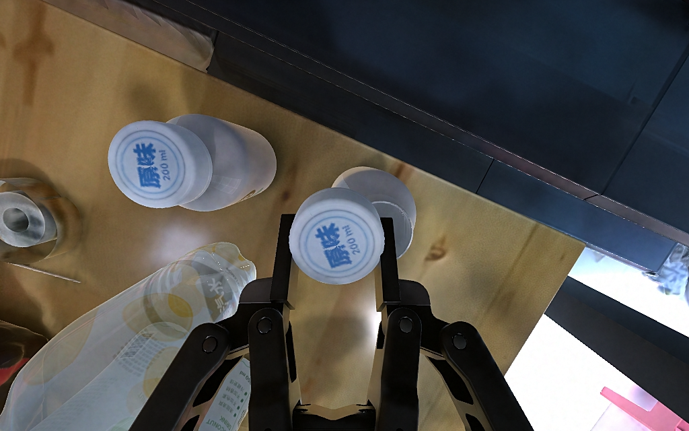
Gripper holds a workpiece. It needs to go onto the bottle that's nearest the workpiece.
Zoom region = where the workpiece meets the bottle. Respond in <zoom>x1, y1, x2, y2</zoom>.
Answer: <zoom>240, 110, 470, 340</zoom>
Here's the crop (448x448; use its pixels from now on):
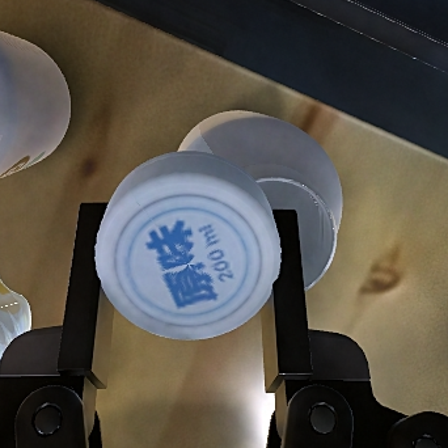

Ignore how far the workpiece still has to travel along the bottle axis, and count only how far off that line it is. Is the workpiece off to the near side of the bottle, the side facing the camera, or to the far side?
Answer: near

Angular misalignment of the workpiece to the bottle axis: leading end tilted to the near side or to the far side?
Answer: near side

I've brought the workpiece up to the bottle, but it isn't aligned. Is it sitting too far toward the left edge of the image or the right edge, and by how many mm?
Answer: The left edge, 18.9 mm

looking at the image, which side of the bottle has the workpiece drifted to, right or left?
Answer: left

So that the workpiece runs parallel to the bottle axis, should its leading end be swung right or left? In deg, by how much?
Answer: left, 3°

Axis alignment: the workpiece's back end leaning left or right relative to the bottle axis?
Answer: left
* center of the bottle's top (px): [271, 239]
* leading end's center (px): [189, 231]
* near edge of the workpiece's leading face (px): [166, 152]
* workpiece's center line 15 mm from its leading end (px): [188, 259]
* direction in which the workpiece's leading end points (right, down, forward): [-0.01, -0.35, 0.94]
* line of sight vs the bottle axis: 18°
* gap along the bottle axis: 6.0 mm
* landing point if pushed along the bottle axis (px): [189, 225]
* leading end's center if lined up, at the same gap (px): [274, 246]
